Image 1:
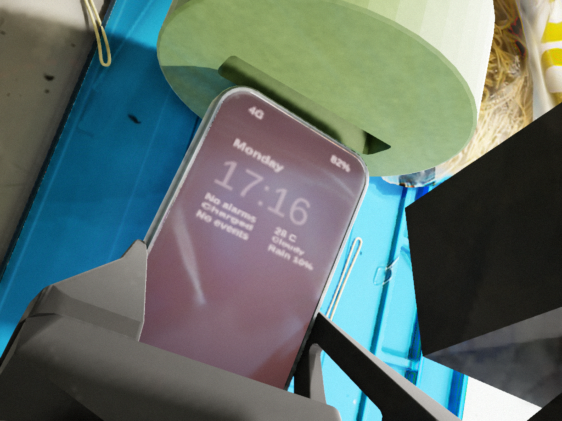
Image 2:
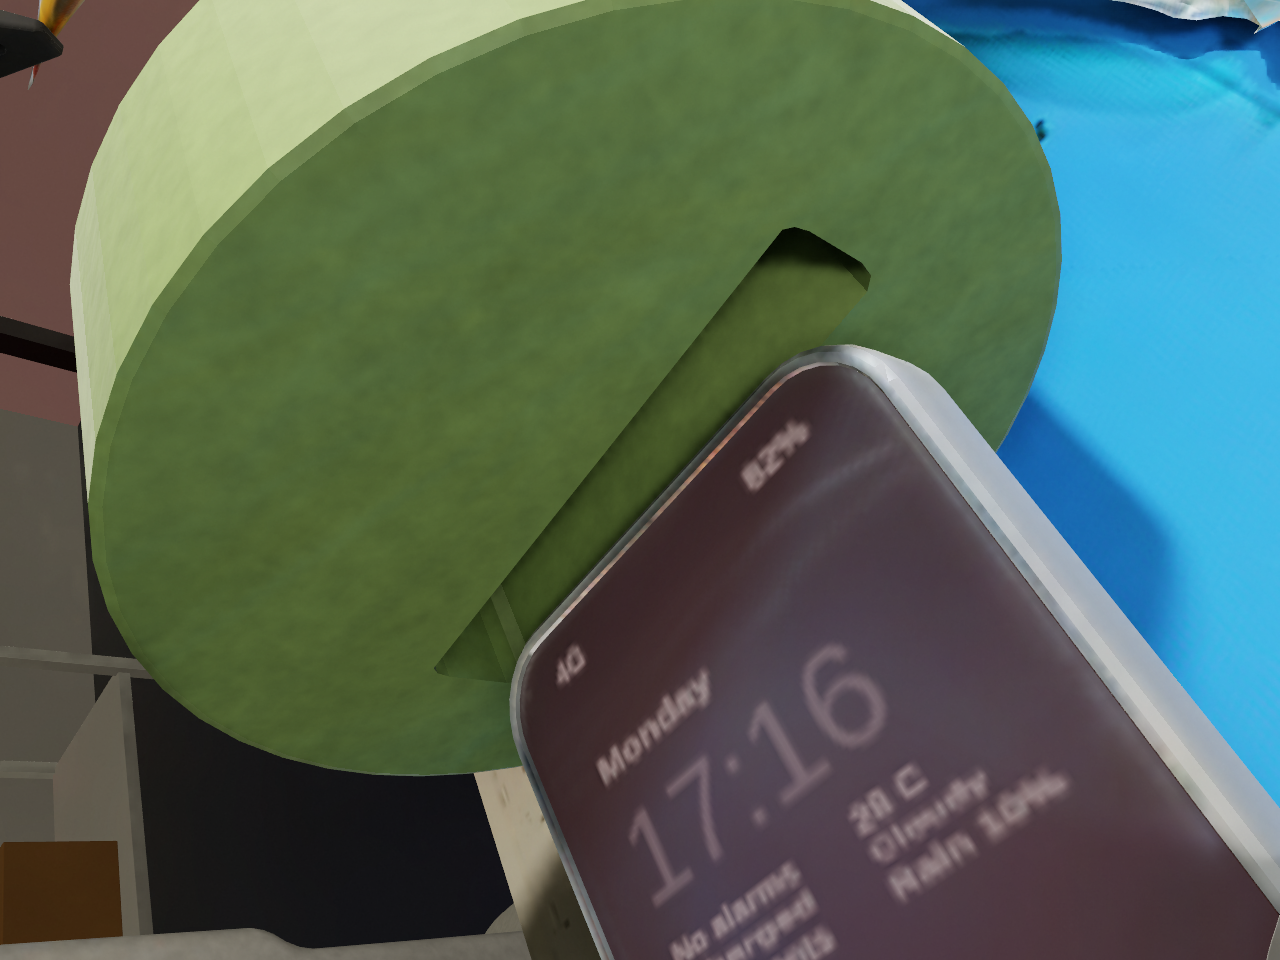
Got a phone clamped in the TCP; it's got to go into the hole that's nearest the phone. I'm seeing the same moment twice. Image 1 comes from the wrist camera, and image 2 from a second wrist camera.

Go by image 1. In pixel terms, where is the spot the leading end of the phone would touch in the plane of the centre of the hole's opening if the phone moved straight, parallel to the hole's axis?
(306, 113)
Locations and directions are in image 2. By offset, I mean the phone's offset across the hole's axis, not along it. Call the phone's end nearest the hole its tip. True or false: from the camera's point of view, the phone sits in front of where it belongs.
False
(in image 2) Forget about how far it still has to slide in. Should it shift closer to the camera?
Yes
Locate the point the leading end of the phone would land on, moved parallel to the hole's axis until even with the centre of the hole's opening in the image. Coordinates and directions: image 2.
(652, 489)
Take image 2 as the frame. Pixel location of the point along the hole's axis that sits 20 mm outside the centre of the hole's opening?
(702, 601)
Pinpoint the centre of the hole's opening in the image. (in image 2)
(638, 488)
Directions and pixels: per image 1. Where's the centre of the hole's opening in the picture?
(308, 111)
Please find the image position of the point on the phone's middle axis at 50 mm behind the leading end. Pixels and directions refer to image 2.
(868, 873)
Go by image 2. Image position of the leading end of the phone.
(667, 515)
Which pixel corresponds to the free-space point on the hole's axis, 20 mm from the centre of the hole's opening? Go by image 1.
(295, 154)
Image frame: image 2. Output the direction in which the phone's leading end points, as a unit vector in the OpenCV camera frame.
[-0.41, -0.75, 0.52]
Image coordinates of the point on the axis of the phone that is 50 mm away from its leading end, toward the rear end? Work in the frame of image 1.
(256, 232)
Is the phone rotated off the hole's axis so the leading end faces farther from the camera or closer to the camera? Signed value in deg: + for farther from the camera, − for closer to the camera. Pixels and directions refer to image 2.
-8
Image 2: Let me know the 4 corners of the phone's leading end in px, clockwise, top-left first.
(793, 337), (853, 357), (572, 650), (507, 651)
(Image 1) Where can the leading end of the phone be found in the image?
(303, 124)
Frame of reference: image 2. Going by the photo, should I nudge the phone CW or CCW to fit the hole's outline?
Nudge it 2° CW.
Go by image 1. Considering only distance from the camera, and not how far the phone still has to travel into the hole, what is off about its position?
It is too far from the camera
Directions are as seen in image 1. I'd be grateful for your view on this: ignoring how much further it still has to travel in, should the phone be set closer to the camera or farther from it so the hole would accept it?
closer
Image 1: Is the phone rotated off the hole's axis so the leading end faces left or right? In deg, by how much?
Right, 7°
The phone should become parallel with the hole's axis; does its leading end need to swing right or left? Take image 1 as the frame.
Left
